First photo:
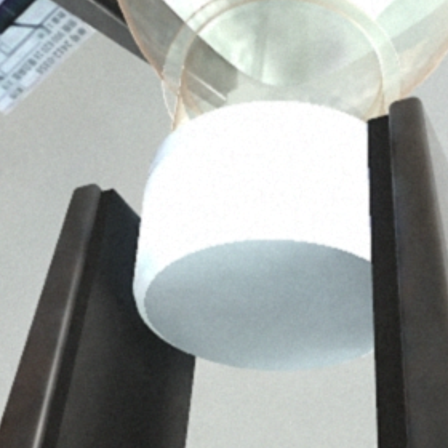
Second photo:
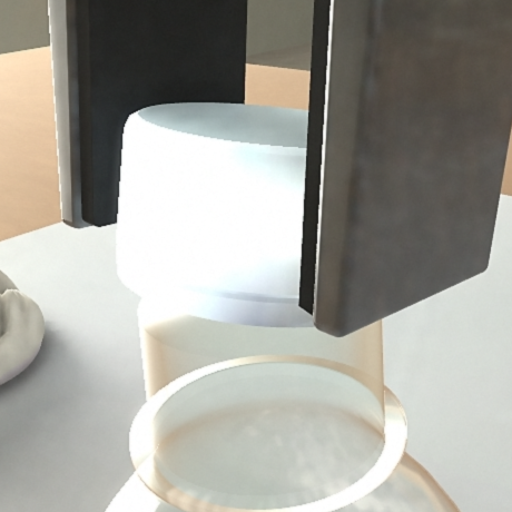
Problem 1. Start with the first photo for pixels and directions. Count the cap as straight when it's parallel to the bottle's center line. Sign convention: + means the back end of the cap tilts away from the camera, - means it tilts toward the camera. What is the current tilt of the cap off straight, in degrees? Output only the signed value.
+10

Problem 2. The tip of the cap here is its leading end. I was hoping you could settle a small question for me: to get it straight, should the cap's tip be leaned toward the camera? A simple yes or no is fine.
No

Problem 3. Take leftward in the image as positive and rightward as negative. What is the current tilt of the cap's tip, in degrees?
2°

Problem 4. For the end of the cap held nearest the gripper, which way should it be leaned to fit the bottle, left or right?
left

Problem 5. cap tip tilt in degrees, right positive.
-2
